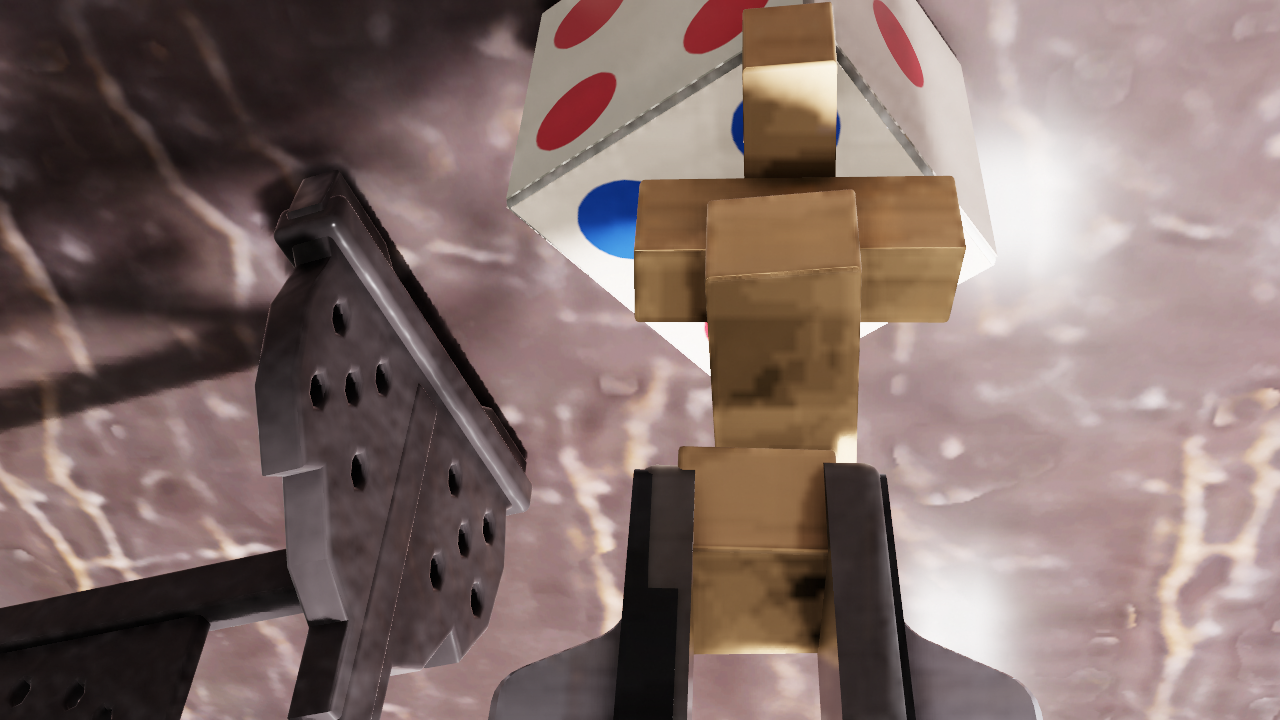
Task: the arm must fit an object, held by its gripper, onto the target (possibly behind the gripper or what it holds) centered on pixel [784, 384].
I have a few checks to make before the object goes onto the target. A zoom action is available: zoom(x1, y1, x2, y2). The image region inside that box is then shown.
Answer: zoom(510, 230, 980, 700)
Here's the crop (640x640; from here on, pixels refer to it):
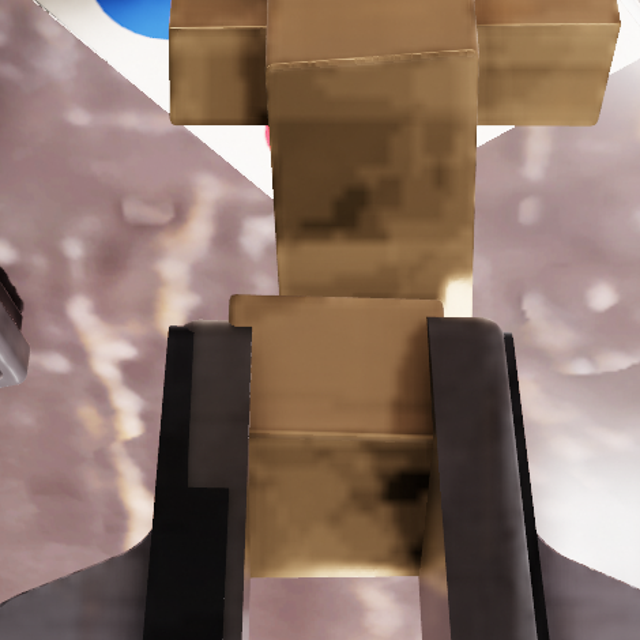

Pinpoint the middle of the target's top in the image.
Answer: [373, 210]

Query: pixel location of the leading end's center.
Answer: [339, 367]

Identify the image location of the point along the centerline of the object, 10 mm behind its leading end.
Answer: [340, 461]

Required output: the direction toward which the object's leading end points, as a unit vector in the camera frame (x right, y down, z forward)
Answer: [0.04, -0.71, 0.71]

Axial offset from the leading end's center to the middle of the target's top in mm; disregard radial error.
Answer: 13.6 mm

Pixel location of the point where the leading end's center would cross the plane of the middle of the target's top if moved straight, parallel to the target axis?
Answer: [338, 252]

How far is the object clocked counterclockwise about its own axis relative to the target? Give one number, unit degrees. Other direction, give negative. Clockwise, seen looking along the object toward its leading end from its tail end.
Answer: 0

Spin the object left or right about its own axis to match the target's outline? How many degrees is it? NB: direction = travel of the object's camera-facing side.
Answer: 0°

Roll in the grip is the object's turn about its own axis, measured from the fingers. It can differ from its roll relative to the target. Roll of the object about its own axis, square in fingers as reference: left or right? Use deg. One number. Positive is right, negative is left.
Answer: -3

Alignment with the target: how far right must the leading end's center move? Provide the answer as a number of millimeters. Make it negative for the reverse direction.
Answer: 3.2

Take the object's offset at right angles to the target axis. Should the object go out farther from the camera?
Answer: No

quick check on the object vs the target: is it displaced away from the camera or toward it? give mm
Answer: away from the camera, 5.3 mm
